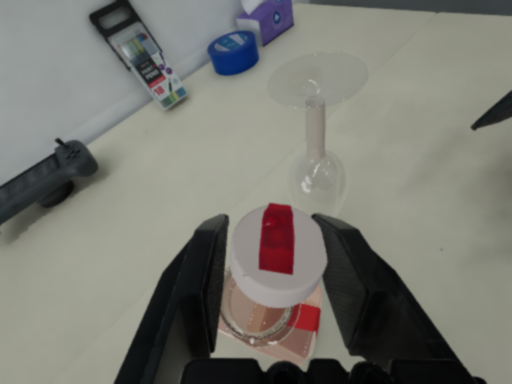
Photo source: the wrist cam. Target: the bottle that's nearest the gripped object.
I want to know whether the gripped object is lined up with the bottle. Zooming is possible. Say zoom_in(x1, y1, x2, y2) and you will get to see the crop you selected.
zoom_in(170, 180, 370, 380)
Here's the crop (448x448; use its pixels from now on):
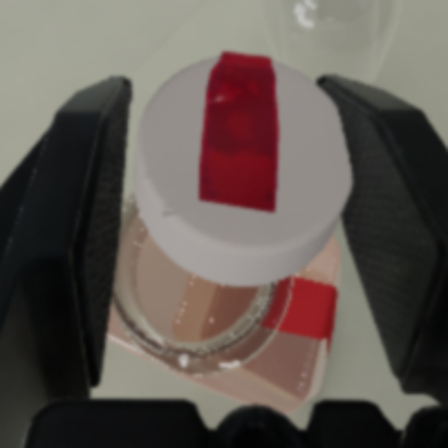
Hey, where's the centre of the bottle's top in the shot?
(185, 250)
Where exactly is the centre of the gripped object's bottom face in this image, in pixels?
(237, 174)
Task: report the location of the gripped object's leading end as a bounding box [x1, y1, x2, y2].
[134, 88, 341, 286]
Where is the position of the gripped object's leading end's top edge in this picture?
(232, 87)
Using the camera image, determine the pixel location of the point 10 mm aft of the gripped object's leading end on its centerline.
(243, 151)
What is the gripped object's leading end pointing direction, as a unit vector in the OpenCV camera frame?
[-0.03, 0.64, 0.76]
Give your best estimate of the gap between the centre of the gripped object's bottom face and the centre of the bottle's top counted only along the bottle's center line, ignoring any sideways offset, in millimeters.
10
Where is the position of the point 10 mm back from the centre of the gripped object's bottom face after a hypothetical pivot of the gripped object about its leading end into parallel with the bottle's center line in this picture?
(229, 156)
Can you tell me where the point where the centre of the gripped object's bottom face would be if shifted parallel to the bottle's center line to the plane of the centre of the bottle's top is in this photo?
(244, 190)
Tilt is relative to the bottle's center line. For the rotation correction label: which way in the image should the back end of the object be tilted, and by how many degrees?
Left, 14°
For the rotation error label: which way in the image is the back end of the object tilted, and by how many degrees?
Right, 14°
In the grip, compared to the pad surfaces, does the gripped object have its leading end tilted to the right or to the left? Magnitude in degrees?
1 deg left
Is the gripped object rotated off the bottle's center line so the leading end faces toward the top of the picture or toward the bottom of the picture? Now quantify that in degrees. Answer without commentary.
5 deg down
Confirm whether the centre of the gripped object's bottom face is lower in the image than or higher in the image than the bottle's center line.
Higher
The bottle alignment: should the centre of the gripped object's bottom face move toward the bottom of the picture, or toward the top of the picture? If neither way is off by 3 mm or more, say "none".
Down
